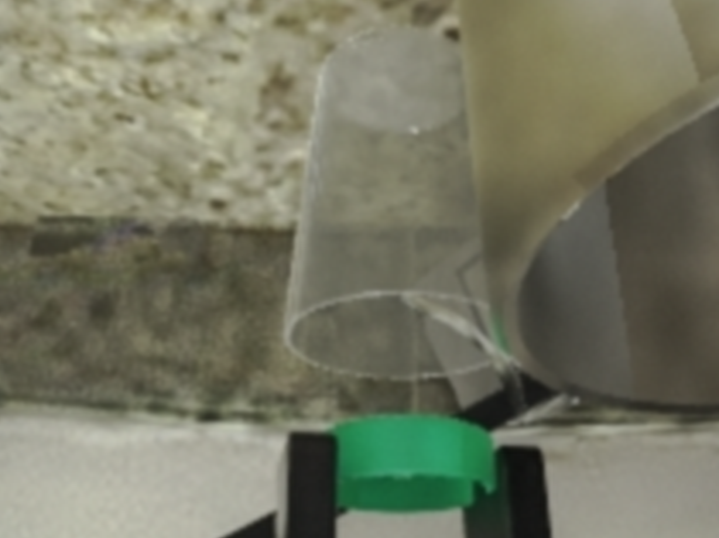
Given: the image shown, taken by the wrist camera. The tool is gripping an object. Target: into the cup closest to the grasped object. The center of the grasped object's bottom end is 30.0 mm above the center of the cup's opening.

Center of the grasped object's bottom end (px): (403, 441)
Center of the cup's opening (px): (402, 342)
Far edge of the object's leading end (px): (403, 464)
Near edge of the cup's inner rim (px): (402, 294)
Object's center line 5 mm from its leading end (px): (404, 470)
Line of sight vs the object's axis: 73 degrees
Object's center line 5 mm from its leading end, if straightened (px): (403, 470)
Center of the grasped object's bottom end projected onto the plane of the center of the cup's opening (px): (403, 281)
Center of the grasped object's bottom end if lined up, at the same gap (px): (402, 475)
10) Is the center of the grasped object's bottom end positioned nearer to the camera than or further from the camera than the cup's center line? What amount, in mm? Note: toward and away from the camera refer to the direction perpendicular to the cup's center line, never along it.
31 mm nearer
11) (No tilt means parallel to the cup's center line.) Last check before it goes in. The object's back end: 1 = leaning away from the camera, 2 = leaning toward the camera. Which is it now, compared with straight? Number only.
2
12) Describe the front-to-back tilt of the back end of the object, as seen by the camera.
Leaning toward the camera
